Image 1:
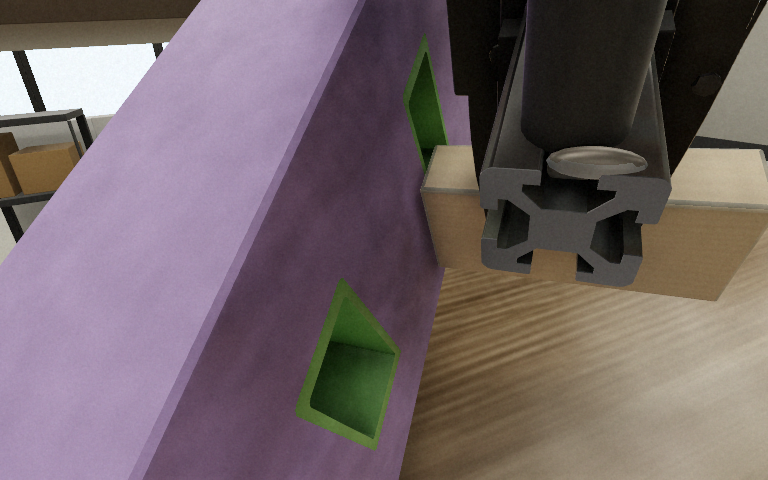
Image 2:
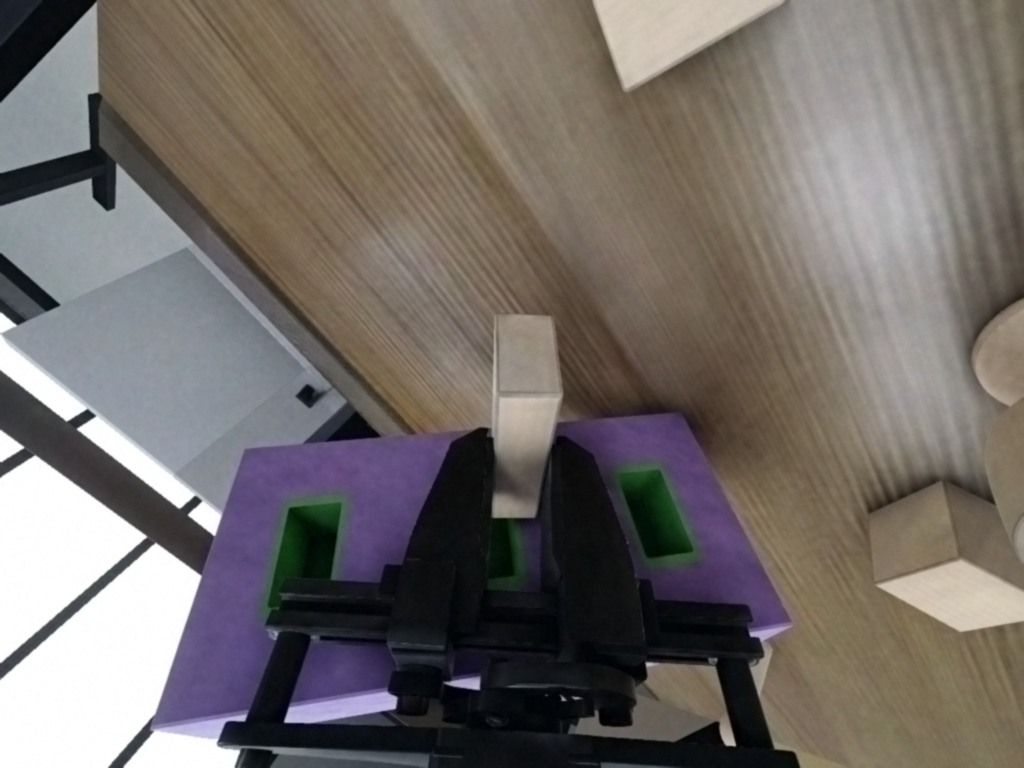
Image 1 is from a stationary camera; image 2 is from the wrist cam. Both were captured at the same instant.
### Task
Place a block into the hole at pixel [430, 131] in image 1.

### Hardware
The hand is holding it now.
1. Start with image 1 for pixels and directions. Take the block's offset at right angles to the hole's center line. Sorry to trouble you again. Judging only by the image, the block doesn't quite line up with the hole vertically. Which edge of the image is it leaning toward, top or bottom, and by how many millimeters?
Bottom, 18.1 mm
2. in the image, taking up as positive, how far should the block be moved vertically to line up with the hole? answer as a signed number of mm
+18.1 mm
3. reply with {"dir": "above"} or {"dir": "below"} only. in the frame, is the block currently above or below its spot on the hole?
{"dir": "below"}
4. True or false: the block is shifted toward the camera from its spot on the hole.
False
